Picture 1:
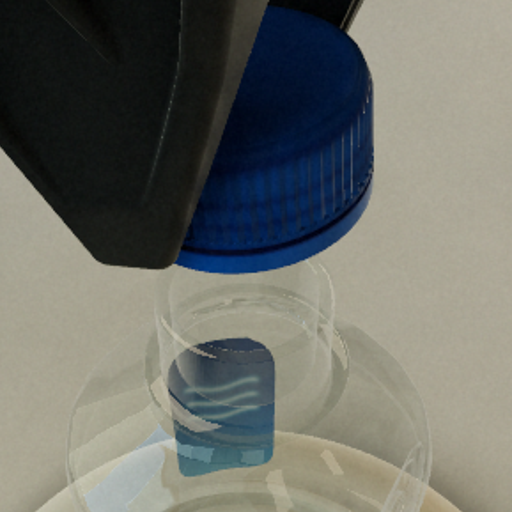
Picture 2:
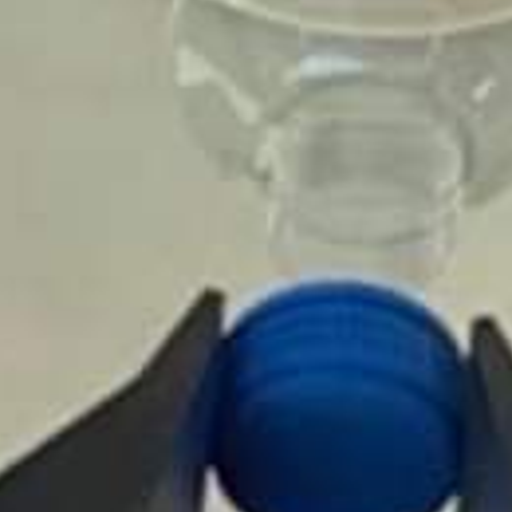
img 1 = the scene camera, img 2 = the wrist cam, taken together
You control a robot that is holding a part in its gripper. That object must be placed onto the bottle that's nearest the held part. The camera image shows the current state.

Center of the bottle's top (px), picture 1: (243, 291)
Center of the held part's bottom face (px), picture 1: (244, 184)
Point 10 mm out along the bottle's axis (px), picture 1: (242, 242)
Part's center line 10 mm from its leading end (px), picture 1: (237, 119)
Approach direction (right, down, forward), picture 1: [0.05, 0.63, 0.77]
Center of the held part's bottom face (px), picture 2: (340, 376)
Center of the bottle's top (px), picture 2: (363, 242)
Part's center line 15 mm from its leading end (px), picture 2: (337, 462)
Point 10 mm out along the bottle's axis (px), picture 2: (361, 294)
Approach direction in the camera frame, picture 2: [0.02, -0.74, 0.67]
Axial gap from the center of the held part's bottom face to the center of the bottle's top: 23 mm
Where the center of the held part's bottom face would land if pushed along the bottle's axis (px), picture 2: (346, 250)
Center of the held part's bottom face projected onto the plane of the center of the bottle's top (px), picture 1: (246, 305)
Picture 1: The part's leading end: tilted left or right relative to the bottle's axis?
Right
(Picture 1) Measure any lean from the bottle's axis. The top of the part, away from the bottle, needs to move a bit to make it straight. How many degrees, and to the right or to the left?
4° to the right
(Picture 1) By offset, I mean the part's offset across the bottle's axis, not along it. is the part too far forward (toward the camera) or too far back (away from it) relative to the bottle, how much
too far forward, 3 mm
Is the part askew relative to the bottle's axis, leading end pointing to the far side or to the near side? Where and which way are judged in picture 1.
Near side
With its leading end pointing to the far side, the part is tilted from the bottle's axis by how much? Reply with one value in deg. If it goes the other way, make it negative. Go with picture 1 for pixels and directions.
-2
